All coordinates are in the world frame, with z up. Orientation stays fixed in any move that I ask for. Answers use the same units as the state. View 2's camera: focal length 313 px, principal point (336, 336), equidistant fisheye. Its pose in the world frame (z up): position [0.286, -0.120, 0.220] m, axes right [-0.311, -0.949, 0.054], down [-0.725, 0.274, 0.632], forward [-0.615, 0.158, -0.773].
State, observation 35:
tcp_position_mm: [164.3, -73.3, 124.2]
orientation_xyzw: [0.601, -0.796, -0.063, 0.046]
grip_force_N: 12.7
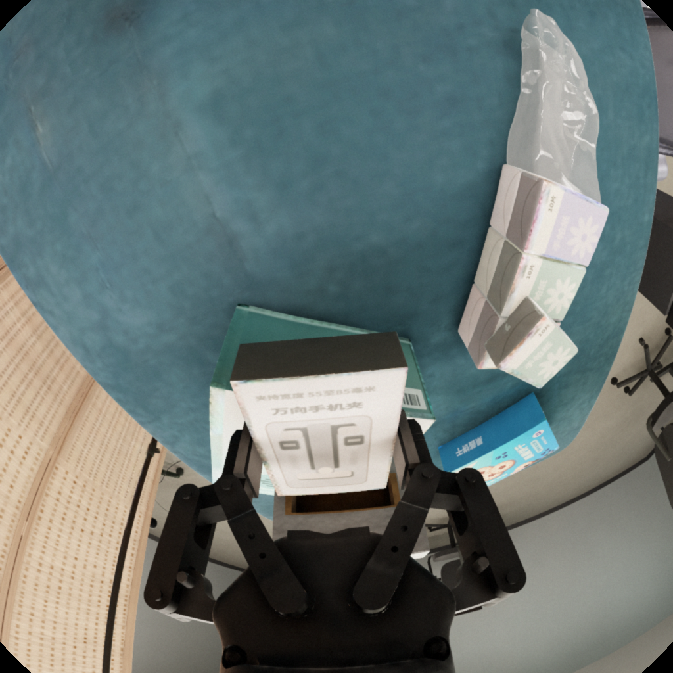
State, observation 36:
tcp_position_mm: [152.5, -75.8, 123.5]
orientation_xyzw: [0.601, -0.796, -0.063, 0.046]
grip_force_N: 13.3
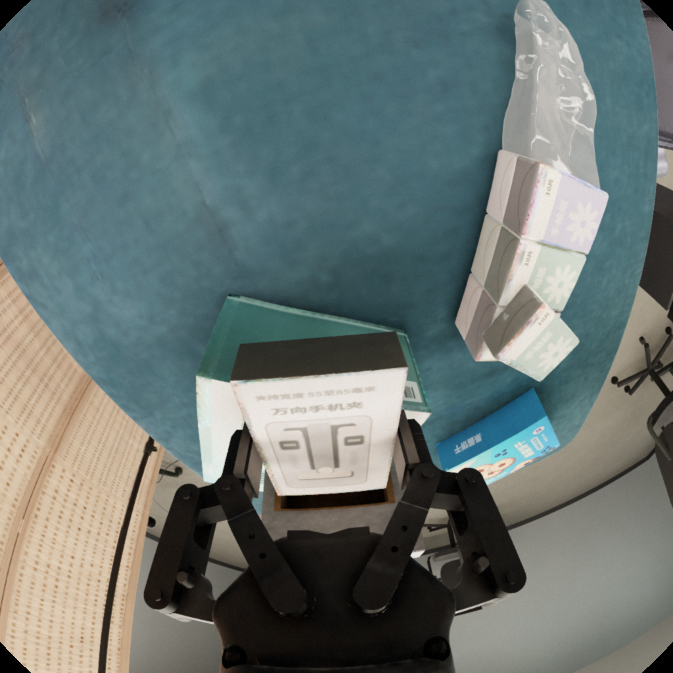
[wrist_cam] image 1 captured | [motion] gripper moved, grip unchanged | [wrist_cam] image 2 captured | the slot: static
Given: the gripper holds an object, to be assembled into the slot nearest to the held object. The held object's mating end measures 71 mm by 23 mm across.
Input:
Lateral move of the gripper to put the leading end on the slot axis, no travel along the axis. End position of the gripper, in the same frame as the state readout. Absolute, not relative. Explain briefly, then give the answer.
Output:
Now at [152.5, -75.8, 123.5]
Move by [-0.2, -0.6, 5.0]
x: 152.5 - 0.2 = 152.3
y: -75.8 - 0.6 = -76.4
z: 123.5 + 5.0 = 128.5
Final answer: [152.3, -76.4, 128.5]
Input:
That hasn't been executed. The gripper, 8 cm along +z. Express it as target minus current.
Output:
[0.0, 0.0, 80.0]
